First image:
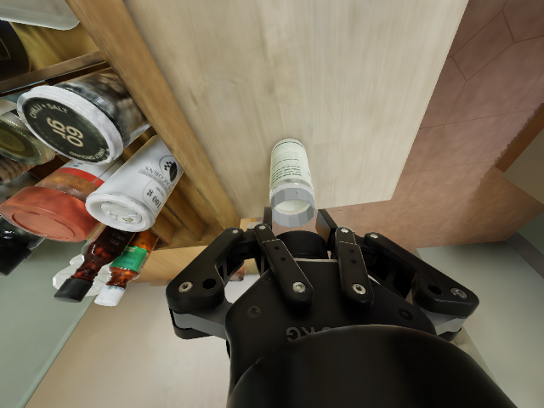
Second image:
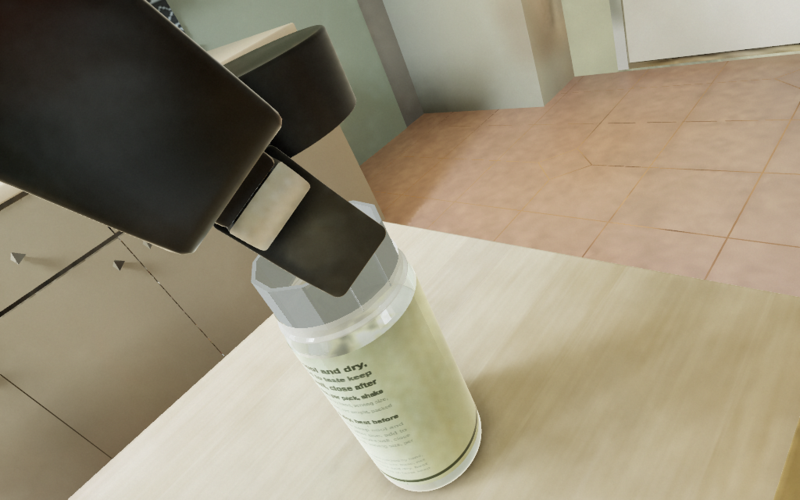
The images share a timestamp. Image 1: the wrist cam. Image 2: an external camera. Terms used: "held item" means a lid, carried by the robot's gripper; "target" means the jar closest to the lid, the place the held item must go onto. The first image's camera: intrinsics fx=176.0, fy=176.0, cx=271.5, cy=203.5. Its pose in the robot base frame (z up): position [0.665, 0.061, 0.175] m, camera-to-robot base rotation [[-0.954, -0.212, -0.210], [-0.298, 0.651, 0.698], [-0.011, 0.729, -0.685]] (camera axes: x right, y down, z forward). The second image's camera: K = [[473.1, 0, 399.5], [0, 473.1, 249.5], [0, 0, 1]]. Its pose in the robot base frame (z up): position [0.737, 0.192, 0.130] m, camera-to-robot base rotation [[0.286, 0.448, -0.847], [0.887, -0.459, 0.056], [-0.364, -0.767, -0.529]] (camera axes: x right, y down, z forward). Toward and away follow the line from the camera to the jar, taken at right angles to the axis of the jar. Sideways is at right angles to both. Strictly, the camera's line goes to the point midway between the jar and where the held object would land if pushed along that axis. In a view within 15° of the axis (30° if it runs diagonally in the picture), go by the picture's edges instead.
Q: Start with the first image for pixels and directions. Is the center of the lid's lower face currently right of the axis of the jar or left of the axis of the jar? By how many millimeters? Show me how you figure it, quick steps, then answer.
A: Leading end at (296, 246), jar at (293, 214)
Gap along the axis ≈ 31.5 mm
Pushed straight on, it lands at (293, 217)
Its miss has a component of 0.3 px right
Scale that way ≈ 1.04 px/mm
Offset = 0.3 / 1.04 = 0.3 mm
So: Right, 0.3 mm
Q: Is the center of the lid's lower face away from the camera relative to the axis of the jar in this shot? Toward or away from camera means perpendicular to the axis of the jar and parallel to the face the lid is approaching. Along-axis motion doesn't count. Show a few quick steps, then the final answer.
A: The first image: leading end at (296, 246), jar at (293, 214)
The second image: leading end at (274, 139), jar at (314, 242)
Let g be the gap along the axis, d the offset away from the first image's camera, and s the offset to the right in the first image
s ≈ 0.2 mm
In the first image it looks 27.6 mm out along the axis: 0.77 g + 0.64 d = 27.6
In the second image it looks 4.9 mm across the axis (right is positive): 0.94 d - 0.34 s = 4.9
Solving: g = 31.5 mm, d = 5.3 mm
So: Yes
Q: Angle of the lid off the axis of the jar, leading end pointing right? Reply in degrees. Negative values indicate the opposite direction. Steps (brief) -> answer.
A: Leading end at (296, 246)
10 mm back along its center line: (297, 257)
If it were straight, that would be at (297, 257)
The difference has a component of 0.1 px right
At about 1.24 px/mm, that's 0.1 / 1.24 = 0.1 mm
Its rear end leans asin(0.1 / 10) = 1° that way, so its leading end points left
So: -1
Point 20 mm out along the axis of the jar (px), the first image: (294, 231)
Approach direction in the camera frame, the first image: [0.01, -0.73, 0.68]
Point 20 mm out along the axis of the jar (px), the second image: (281, 186)
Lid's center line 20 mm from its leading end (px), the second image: (234, 67)
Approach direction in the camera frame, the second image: [0.36, 0.77, 0.53]
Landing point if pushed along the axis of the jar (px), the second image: (327, 231)
